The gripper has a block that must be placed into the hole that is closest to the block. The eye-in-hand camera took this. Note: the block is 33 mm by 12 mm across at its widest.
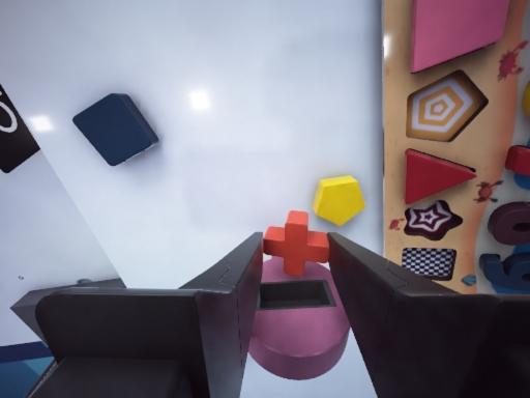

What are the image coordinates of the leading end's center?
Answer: [294, 267]

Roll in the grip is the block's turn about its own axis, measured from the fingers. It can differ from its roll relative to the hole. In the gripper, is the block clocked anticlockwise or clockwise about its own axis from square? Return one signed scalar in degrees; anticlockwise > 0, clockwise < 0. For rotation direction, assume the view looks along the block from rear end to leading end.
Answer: -11

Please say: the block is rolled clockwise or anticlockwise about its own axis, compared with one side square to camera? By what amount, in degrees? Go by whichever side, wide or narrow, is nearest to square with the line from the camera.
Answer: clockwise, 4°

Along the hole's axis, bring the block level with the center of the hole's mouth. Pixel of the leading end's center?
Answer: [293, 281]

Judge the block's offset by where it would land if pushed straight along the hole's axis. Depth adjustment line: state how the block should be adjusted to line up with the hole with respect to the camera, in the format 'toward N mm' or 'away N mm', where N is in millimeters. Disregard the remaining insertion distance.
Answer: toward 8.4 mm

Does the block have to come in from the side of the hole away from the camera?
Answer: Yes

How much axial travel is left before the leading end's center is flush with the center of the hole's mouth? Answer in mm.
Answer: 10.7 mm

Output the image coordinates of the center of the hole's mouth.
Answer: [292, 293]

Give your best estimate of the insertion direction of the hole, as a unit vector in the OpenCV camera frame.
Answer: [0.02, 0.90, 0.43]

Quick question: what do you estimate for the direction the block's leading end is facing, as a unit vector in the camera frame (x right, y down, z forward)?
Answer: [0.01, 0.89, 0.45]

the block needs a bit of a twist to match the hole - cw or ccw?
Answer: ccw

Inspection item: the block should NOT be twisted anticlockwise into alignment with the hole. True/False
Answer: False

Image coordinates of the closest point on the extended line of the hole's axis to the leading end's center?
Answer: [293, 279]

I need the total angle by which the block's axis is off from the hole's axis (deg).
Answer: 1°
